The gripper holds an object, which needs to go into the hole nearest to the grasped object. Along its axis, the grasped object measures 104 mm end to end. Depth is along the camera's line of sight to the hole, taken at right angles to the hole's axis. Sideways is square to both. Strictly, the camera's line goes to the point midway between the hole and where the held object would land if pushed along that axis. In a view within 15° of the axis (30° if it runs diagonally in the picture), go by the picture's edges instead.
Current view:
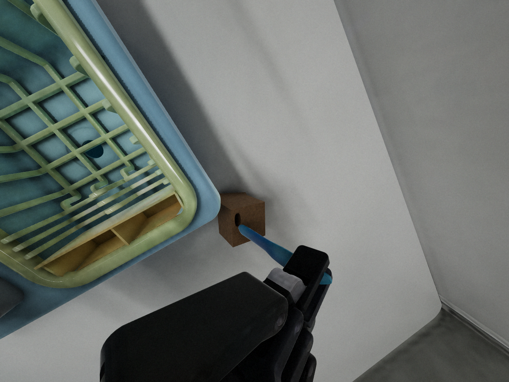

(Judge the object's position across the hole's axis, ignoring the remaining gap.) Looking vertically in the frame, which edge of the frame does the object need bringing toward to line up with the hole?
The top edge
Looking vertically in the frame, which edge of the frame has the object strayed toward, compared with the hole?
The bottom edge
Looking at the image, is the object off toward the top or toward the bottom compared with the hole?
It's off toward the bottom of the image.
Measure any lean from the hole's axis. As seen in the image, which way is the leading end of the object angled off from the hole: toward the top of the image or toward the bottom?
bottom
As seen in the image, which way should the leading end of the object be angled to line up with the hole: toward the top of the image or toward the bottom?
top
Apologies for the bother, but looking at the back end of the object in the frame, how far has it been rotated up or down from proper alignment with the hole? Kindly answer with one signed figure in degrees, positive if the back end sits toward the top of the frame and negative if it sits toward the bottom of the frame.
+3°
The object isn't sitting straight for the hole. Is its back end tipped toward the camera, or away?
Away
